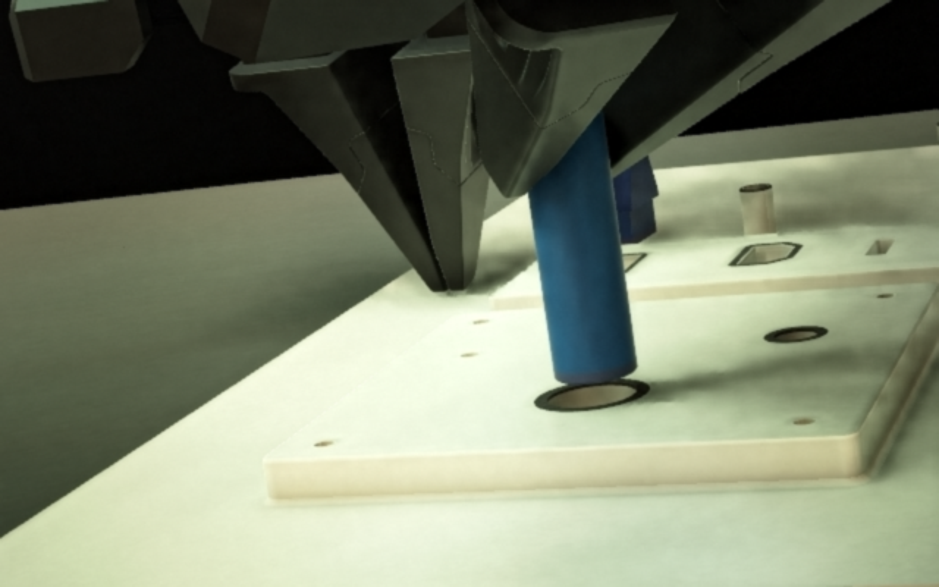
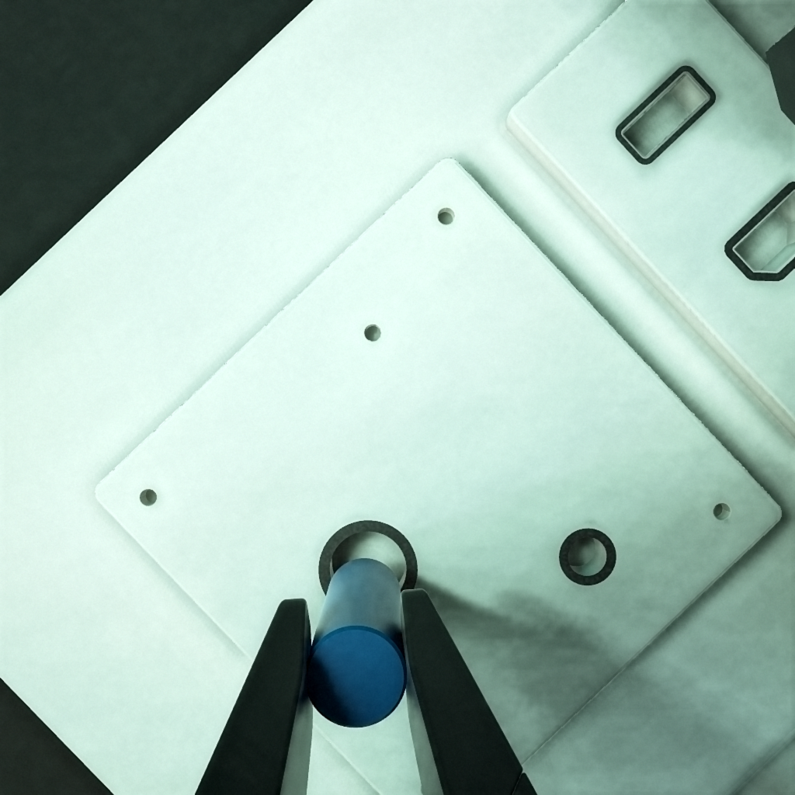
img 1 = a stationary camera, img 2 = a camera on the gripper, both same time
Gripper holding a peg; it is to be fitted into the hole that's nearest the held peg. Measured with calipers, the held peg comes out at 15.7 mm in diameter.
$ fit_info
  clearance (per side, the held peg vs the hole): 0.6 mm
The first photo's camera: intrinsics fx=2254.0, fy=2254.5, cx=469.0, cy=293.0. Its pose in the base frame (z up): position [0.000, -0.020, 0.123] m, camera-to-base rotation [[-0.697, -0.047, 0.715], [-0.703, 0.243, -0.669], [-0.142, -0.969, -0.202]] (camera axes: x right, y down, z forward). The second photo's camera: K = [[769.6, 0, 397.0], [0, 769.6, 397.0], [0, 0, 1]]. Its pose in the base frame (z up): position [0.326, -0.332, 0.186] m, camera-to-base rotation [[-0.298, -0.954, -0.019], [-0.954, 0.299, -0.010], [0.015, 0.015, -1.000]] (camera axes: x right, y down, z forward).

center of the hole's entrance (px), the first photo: (591, 394)
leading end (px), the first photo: (596, 373)
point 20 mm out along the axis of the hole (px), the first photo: (577, 292)
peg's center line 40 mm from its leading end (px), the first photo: (566, 163)
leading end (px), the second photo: (364, 593)
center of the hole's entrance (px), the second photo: (368, 569)
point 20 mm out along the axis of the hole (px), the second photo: (365, 594)
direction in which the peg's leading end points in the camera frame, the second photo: [-0.02, -0.01, 1.00]
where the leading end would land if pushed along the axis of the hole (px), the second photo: (365, 588)
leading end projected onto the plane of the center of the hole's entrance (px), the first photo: (599, 399)

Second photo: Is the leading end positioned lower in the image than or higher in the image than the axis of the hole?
lower

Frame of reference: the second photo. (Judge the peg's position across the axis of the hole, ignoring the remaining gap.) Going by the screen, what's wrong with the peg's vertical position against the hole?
It's low

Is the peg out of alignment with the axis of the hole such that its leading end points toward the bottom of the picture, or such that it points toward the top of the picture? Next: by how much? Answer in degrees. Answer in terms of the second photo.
down, 1 degree

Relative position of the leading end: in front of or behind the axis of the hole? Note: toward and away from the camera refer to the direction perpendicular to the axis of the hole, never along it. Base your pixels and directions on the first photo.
in front

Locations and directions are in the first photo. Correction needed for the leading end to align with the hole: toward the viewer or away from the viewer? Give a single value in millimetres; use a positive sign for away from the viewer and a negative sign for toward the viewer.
4

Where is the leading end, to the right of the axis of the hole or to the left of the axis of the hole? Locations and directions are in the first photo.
right

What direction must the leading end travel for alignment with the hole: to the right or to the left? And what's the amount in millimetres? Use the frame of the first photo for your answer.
left, 1 mm
